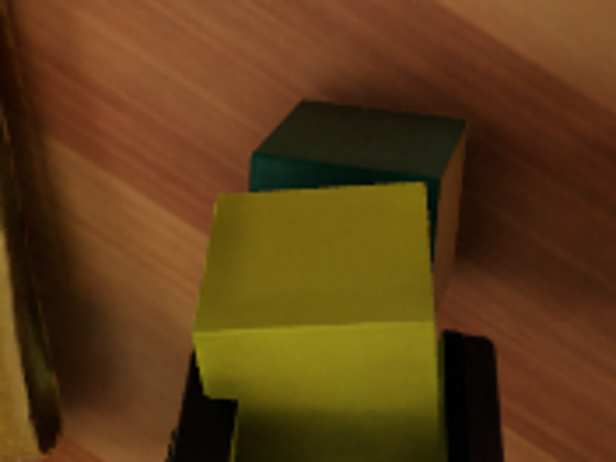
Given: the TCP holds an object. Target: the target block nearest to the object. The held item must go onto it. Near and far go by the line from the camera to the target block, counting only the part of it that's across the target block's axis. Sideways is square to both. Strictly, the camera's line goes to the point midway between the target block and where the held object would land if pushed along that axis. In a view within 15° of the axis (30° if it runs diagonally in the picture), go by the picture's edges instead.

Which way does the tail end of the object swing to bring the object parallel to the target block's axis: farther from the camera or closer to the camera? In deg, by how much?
Closer, 6.4 degrees
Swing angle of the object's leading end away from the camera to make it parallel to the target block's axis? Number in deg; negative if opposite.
6.4
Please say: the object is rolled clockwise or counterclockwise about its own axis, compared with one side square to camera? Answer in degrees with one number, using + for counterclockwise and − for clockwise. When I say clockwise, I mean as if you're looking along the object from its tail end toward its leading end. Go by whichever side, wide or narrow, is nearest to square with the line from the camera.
7.3
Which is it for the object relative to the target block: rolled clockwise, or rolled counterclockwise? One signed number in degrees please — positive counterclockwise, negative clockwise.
6.4
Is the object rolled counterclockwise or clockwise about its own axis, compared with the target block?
Counterclockwise
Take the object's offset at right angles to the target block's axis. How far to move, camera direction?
1.7 mm away from the camera.
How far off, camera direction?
1.7 mm too close to the camera.
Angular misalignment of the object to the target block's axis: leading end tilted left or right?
Left
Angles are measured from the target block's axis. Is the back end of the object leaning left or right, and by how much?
Right, 17.1°
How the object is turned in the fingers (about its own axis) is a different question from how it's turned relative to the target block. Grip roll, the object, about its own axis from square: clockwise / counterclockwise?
Counterclockwise
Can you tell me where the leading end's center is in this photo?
[329, 268]
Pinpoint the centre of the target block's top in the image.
[337, 254]
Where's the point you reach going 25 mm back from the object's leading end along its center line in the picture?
[323, 390]
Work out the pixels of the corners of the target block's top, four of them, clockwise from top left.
[248, 152], [441, 178], [425, 355], [244, 323]
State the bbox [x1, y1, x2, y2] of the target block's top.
[244, 152, 441, 355]
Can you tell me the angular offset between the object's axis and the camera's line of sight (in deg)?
38.8 degrees
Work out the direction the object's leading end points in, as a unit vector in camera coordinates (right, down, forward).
[0.05, -0.58, 0.81]
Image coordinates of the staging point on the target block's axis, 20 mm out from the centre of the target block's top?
[302, 314]
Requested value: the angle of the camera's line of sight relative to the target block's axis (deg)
28.2 degrees
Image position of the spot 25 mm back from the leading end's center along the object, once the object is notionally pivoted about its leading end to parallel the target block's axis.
[280, 350]
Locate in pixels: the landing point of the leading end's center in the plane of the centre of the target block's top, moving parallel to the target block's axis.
[342, 246]
